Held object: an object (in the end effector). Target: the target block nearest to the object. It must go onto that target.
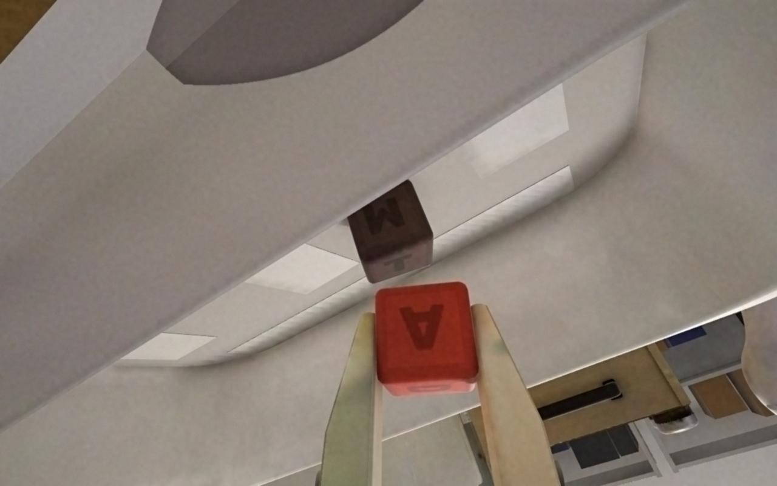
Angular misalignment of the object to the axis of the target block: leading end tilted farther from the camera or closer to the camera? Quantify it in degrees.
farther, 5°
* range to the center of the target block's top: 18.7 cm
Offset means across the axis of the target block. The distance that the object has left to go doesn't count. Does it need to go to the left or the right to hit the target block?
left
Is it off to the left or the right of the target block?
right
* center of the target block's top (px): (400, 263)
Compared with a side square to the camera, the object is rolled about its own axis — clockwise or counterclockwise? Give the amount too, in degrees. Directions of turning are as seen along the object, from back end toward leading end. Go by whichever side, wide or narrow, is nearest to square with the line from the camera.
counterclockwise, 2°
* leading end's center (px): (422, 298)
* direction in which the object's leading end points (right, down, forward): [-0.04, -0.87, 0.49]
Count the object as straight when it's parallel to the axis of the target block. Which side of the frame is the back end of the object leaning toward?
Left
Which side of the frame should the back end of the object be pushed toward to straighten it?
Right
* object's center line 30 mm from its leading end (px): (429, 376)
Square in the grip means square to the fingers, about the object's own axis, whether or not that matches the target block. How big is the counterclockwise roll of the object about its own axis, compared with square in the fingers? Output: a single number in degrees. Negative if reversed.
2
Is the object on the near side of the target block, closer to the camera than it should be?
Yes
